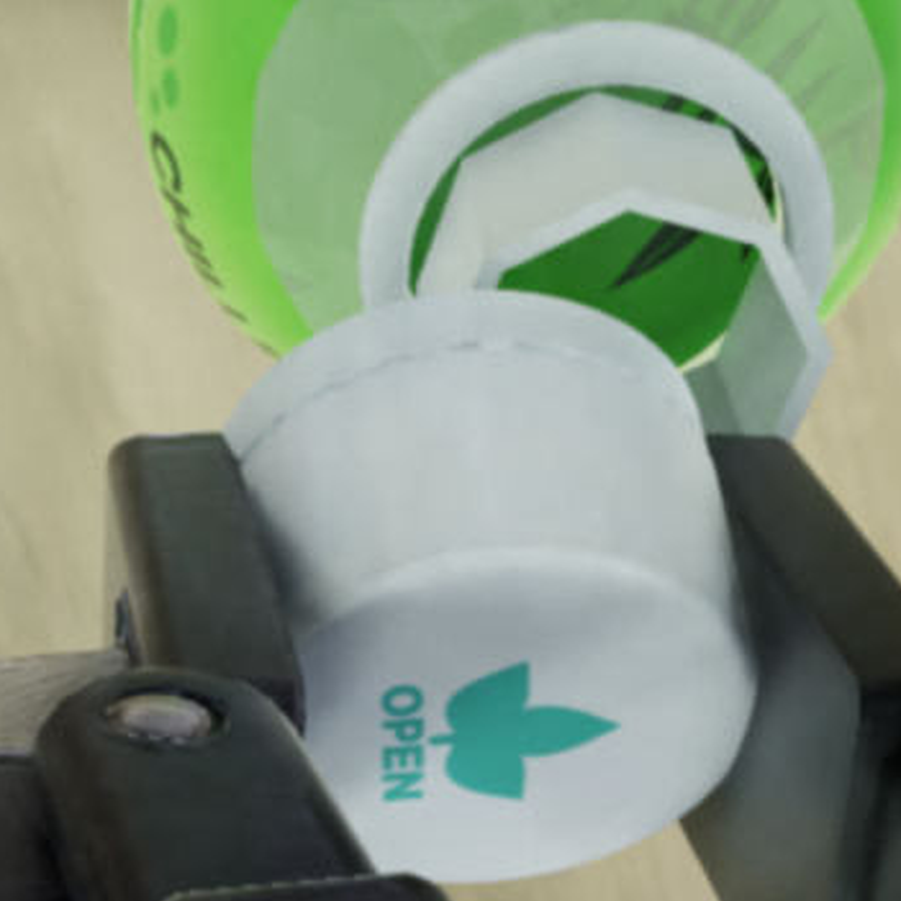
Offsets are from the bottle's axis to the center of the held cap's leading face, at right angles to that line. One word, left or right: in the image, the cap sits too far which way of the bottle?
left
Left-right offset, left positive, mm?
12 mm
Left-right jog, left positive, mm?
-12 mm
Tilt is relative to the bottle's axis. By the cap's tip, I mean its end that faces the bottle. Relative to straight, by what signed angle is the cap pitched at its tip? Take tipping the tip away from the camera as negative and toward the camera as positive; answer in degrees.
+18.9°
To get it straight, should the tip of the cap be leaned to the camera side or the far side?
Lean it 18.9° to the far side.
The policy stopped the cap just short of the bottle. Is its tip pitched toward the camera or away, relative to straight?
Its tip is pitched toward the camera.
